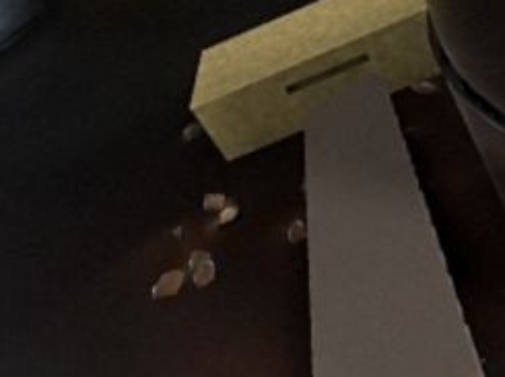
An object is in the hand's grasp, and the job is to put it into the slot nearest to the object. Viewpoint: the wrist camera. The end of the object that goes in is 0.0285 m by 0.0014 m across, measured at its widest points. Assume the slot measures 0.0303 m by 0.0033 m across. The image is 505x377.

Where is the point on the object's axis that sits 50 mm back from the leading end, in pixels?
(357, 181)

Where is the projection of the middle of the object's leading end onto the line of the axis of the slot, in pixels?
(330, 102)

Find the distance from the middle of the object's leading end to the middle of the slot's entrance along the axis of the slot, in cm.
1.72 cm

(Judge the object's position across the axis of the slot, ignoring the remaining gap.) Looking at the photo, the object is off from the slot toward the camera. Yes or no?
Yes

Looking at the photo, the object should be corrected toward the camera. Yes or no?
No

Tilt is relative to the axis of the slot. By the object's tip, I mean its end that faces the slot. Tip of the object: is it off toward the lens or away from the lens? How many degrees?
Away from the lens, 7°

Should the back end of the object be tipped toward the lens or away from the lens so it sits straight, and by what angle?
Away from the lens, 7°

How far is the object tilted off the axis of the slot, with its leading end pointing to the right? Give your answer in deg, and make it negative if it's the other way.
-1

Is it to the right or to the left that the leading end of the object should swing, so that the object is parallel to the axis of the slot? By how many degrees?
Right, 1 degree

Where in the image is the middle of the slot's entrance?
(327, 73)

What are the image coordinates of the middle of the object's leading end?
(341, 91)

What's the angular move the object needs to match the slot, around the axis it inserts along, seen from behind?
8 degrees clockwise

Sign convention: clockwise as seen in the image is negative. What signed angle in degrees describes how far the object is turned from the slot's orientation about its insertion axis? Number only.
8

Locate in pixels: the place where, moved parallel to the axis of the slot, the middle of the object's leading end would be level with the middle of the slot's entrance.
(338, 62)
